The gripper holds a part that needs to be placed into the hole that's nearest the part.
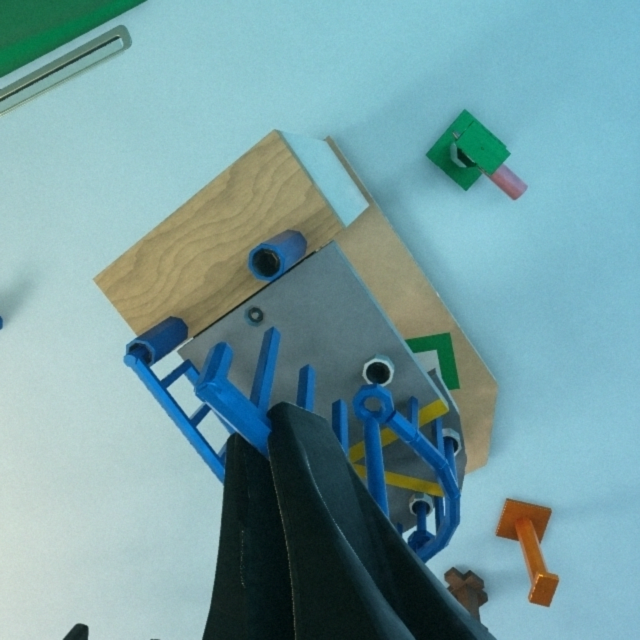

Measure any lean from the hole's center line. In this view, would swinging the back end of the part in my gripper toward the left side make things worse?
No
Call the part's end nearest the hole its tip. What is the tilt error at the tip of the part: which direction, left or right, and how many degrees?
Left, 10°
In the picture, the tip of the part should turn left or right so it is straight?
right
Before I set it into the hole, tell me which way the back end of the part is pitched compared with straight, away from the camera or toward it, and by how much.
Away from the camera by 12°
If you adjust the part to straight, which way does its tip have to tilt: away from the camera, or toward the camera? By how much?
Away from the camera, 12 degrees
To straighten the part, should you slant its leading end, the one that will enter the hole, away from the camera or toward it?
away
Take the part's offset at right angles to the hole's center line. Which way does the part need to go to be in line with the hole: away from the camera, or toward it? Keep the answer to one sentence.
It needs to go away from the camera.
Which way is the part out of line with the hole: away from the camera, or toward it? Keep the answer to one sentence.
It is out of line toward the camera.
